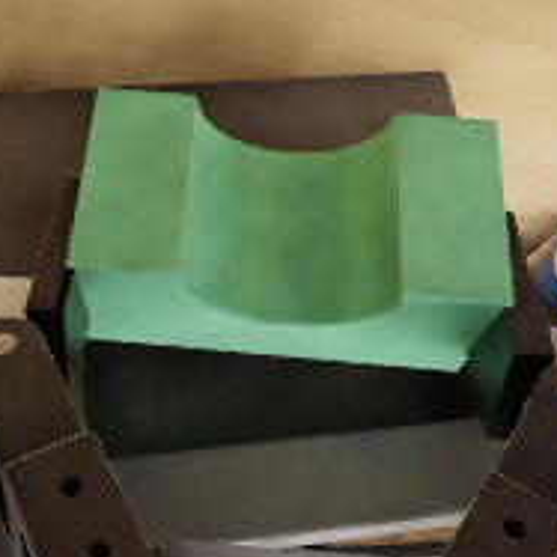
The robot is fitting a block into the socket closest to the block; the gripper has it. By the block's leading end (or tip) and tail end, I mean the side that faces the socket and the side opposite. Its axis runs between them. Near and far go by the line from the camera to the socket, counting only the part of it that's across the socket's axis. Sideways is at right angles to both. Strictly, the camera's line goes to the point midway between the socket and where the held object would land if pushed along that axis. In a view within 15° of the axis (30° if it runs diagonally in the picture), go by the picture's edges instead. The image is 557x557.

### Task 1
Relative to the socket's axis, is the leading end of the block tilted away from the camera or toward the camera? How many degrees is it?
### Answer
away, 2 degrees
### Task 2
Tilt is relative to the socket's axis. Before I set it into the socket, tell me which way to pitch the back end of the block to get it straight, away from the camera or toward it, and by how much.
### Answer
Away from the camera by 2°
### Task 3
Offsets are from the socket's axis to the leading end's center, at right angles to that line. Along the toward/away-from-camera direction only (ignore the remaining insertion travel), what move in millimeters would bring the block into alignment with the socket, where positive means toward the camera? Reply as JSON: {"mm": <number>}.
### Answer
{"mm": 11}
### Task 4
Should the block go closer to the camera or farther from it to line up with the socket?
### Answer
Closer
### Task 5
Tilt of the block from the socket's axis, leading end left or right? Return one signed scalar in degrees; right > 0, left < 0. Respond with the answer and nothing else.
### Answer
4
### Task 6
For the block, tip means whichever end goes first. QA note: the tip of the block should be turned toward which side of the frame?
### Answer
Left
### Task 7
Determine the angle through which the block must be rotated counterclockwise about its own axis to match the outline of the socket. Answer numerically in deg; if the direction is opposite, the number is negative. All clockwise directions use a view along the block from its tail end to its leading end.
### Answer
12
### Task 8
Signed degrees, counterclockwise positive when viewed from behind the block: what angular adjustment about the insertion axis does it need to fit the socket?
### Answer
+12
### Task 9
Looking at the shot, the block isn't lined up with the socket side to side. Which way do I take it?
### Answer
Right
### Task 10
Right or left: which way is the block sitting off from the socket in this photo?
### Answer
left
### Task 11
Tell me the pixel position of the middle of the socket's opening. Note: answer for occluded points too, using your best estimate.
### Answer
(273, 335)
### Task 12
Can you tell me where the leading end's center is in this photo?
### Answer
(275, 269)
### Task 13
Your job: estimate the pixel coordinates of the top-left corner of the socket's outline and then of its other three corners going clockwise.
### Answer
(76, 256), (429, 229), (481, 417), (86, 462)
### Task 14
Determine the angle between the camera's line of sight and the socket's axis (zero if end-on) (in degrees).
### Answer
21 degrees
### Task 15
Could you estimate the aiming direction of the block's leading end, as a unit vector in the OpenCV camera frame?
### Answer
[-0.03, 0.53, 0.85]
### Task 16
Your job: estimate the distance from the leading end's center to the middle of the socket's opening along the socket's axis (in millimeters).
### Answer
6 mm
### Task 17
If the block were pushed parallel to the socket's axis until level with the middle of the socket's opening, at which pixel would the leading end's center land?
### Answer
(271, 280)
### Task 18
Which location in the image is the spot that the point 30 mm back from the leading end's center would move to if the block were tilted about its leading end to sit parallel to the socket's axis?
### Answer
(302, 204)
